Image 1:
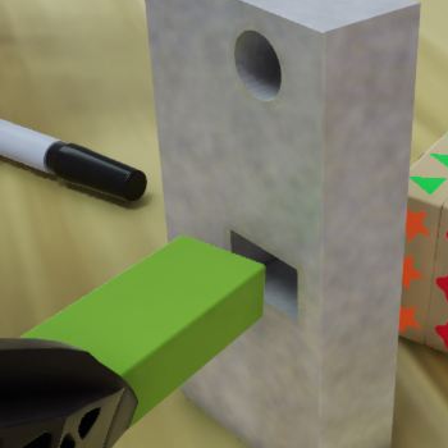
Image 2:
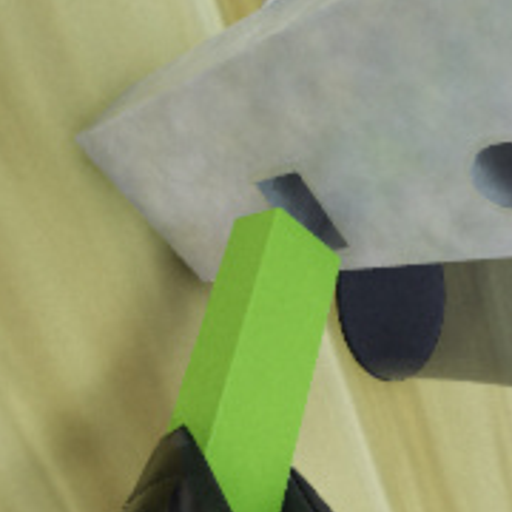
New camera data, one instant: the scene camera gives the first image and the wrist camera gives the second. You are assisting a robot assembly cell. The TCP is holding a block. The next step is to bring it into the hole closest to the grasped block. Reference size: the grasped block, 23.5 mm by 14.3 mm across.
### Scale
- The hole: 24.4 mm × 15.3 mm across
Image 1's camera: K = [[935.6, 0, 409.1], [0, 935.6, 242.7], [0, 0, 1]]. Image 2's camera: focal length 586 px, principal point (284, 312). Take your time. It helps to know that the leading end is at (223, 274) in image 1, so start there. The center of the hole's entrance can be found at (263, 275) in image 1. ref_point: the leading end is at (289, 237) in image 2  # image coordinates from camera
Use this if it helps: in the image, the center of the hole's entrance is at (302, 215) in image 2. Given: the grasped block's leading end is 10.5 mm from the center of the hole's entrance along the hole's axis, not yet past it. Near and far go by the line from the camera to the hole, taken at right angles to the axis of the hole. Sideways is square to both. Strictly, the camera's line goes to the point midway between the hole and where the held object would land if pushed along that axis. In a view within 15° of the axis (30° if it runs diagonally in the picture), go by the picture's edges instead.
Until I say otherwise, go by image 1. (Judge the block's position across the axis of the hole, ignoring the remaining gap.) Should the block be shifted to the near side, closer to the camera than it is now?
No

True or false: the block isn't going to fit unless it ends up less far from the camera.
False

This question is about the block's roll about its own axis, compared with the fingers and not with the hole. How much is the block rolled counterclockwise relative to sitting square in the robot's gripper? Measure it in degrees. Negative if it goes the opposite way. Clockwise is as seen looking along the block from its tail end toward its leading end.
-1

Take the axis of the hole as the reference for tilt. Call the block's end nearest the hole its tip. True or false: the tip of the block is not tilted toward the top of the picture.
False

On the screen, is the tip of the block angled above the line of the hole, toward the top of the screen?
Yes

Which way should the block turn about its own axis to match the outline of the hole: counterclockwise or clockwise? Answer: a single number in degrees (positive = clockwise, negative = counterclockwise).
-1

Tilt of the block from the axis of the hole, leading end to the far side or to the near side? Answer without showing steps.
far side

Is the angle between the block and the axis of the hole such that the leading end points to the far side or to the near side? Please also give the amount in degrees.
far side, 15 deg
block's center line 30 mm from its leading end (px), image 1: (139, 336)
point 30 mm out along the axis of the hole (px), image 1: (159, 327)
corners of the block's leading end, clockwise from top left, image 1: (182, 233), (267, 264), (264, 316), (182, 284)
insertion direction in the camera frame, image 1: [0.67, -0.37, 0.65]
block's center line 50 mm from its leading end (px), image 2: (230, 447)
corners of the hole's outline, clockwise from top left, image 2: (254, 182), (297, 171), (349, 247), (306, 252)
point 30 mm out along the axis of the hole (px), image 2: (240, 305)
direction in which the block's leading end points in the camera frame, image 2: [0.24, -0.91, 0.35]
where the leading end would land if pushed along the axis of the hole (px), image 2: (310, 207)
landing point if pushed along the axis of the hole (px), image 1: (258, 257)

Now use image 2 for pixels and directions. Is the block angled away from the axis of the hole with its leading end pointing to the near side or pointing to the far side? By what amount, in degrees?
near side, 5 deg

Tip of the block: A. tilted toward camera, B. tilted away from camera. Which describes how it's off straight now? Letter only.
A
